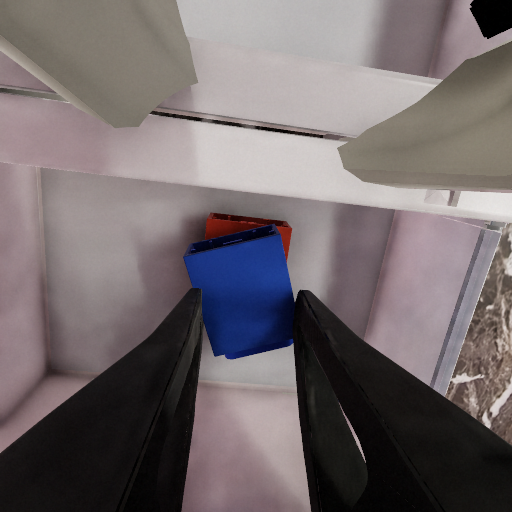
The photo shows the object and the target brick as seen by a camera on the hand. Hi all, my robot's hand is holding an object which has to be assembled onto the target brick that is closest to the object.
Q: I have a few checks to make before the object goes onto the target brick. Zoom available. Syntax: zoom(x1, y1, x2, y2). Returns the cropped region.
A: zoom(100, 160, 340, 400)
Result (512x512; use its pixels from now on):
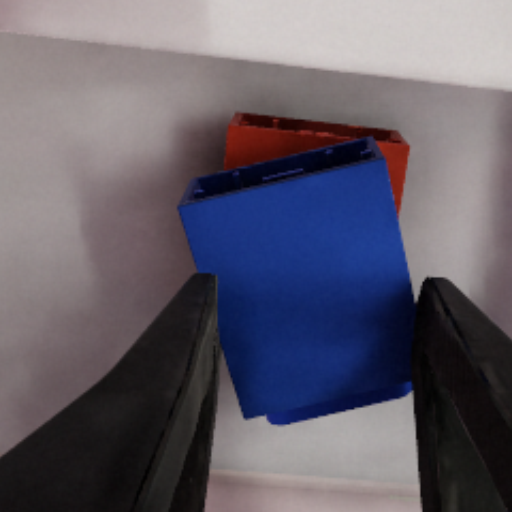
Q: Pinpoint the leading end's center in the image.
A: (307, 258)
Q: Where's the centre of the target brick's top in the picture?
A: (307, 240)
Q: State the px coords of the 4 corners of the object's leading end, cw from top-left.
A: (190, 178), (372, 135), (414, 331), (248, 370)
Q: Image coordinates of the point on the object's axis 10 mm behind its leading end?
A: (309, 281)
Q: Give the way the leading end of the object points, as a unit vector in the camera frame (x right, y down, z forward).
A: [-0.06, -0.30, 0.95]
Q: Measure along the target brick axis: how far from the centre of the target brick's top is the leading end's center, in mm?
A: 1.7 mm
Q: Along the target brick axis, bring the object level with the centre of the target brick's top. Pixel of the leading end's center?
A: (307, 255)
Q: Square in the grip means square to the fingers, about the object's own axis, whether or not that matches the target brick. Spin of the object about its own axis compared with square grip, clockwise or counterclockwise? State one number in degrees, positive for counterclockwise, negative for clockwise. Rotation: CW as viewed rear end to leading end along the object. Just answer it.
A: 15.2
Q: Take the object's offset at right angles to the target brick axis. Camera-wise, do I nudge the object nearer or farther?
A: nearer
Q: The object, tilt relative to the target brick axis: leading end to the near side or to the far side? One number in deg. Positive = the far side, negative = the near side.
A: -1.6
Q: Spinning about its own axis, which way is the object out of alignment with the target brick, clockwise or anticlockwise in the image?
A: It's out anticlockwise.
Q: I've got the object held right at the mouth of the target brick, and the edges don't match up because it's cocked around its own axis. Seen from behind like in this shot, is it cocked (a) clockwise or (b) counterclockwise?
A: b
